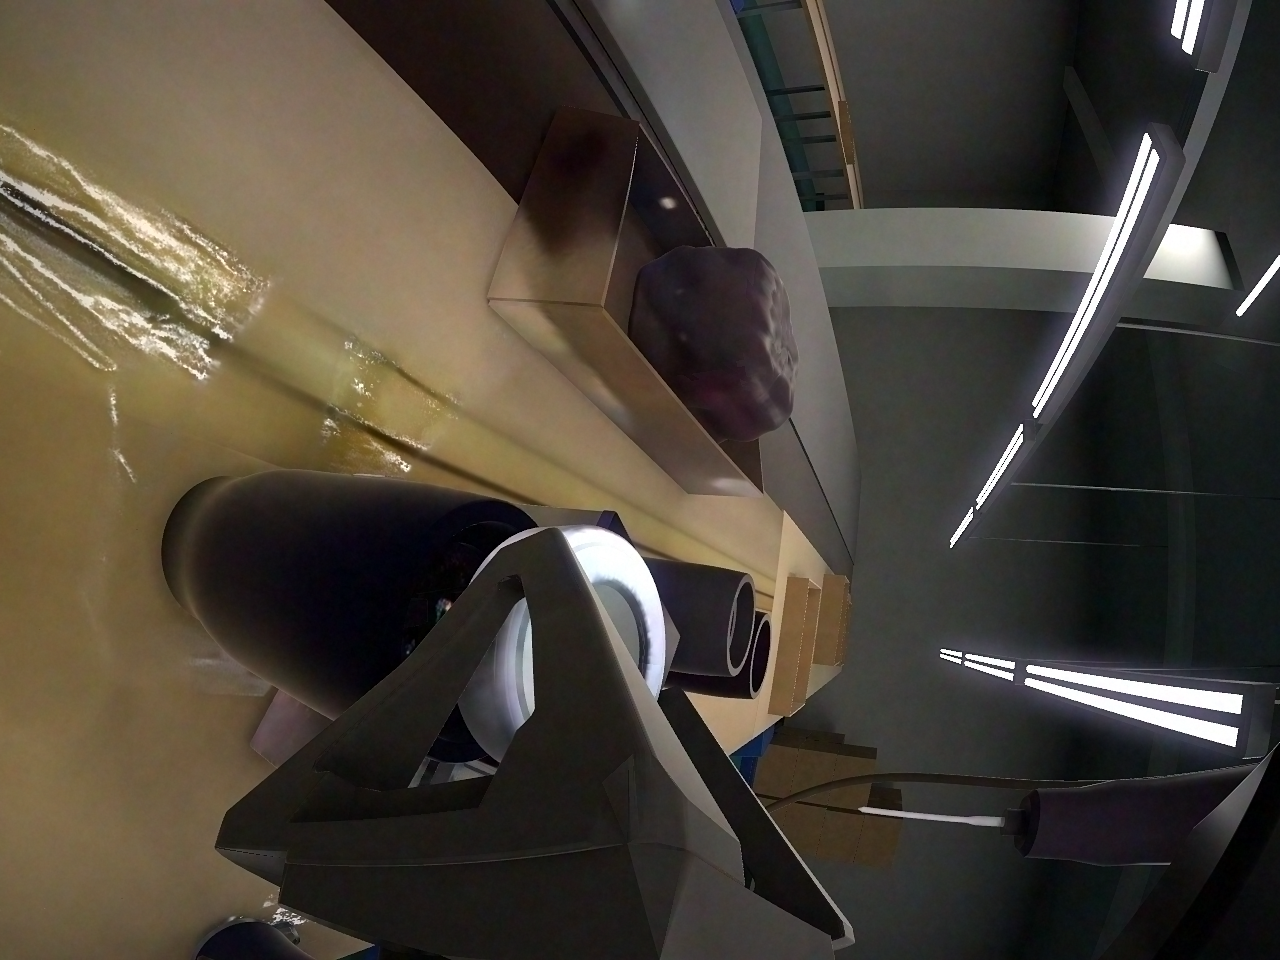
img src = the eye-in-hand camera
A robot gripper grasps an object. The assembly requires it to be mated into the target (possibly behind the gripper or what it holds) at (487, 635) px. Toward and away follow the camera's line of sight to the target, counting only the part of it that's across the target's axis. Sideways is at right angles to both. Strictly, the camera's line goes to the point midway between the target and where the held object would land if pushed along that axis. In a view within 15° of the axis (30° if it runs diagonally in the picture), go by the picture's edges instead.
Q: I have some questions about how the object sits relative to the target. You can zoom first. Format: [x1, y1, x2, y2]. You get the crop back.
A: [230, 390, 720, 880]
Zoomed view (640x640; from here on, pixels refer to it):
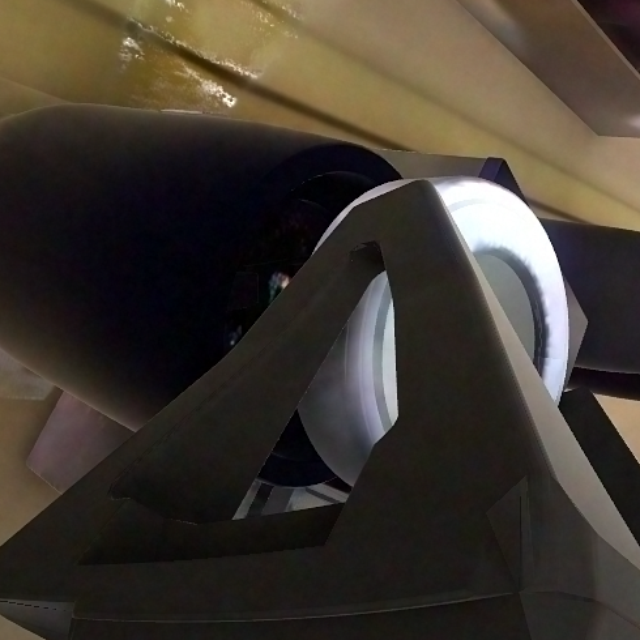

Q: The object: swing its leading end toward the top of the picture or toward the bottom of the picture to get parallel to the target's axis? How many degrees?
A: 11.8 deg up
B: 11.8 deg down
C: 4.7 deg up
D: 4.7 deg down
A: C

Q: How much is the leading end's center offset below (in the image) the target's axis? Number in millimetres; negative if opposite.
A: 0

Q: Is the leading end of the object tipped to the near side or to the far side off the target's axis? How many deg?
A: far side, 10.8 deg

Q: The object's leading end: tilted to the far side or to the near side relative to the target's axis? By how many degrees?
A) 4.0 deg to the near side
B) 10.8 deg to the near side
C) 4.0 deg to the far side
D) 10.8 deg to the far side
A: D

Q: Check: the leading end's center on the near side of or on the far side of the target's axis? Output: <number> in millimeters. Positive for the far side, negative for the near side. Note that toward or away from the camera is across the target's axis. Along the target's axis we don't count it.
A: -5
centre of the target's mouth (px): (336, 320)
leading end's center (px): (419, 341)
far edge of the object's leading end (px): (513, 359)
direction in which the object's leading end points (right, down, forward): [-0.83, 0.10, 0.55]
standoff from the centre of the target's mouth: 24 mm
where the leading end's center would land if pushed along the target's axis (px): (320, 315)
